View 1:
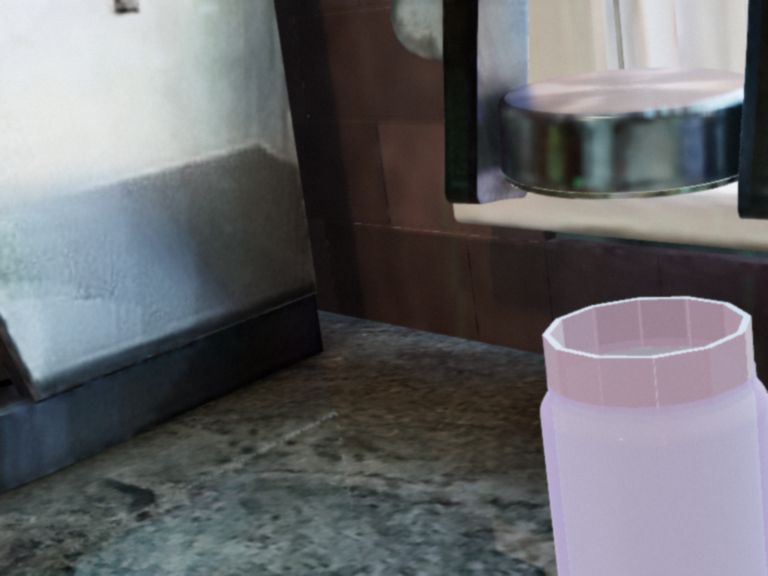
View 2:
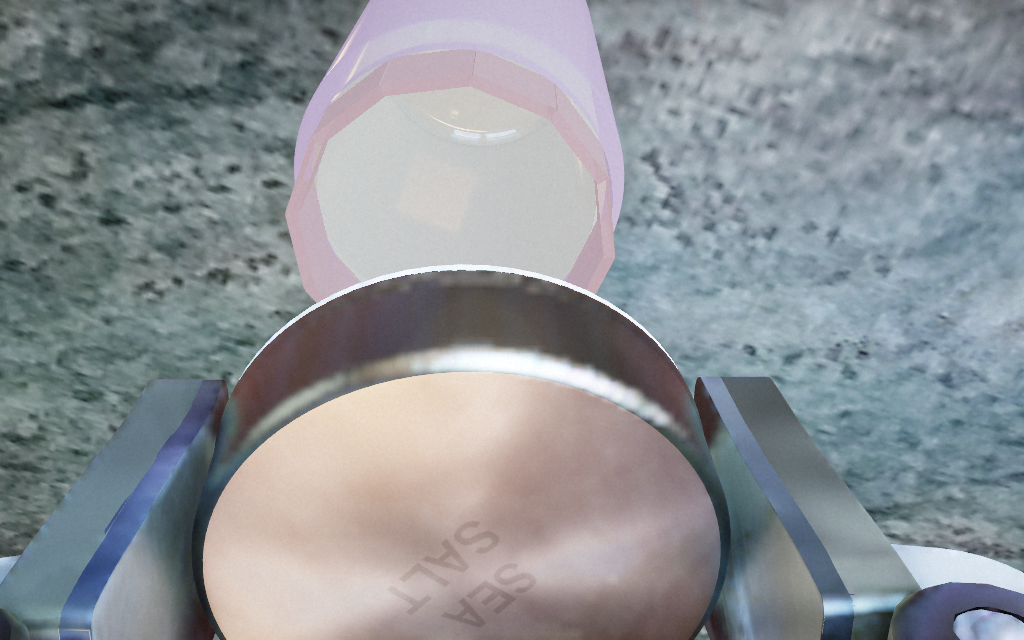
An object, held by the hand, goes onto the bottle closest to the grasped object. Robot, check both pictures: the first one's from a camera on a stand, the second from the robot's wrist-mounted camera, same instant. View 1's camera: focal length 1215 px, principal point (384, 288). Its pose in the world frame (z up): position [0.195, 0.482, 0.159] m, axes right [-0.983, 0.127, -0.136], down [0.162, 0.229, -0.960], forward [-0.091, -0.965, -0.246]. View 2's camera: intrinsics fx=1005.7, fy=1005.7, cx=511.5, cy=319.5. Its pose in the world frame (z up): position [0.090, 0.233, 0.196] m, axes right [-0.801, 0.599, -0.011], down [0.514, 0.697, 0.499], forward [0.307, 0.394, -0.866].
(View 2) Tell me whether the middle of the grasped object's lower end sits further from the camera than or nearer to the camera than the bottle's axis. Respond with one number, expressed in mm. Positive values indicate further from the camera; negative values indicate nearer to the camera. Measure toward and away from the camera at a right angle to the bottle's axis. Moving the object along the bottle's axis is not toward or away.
8.7

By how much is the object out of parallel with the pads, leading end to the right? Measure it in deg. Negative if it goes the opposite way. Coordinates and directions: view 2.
-1

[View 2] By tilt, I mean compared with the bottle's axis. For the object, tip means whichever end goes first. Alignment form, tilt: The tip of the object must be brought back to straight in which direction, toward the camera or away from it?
The tip must be brought back 2° away from the camera.

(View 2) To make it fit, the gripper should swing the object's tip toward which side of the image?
Right

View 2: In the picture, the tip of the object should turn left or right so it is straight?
right

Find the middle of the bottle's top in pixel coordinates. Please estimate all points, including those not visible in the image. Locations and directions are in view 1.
(645, 325)

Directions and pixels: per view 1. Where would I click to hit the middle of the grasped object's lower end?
(629, 167)

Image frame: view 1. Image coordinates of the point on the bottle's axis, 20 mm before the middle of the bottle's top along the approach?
(636, 222)

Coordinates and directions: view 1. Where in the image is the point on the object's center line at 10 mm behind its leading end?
(627, 110)

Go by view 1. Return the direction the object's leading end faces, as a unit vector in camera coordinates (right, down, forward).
[0.10, 0.94, 0.32]

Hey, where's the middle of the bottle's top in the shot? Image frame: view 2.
(451, 235)

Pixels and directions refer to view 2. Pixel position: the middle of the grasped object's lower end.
(462, 469)

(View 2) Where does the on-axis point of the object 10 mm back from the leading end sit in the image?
(465, 547)

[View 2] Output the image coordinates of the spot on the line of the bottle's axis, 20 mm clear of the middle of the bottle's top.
(438, 320)

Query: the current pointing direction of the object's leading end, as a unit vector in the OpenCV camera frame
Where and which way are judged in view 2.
[-0.06, -0.53, 0.84]

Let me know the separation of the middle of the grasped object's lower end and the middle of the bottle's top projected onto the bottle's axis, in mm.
32.1 mm

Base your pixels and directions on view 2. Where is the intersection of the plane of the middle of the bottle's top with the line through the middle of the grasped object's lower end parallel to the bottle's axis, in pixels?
(477, 303)

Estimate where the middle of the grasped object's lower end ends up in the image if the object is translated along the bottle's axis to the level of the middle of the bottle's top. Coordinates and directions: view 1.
(644, 341)
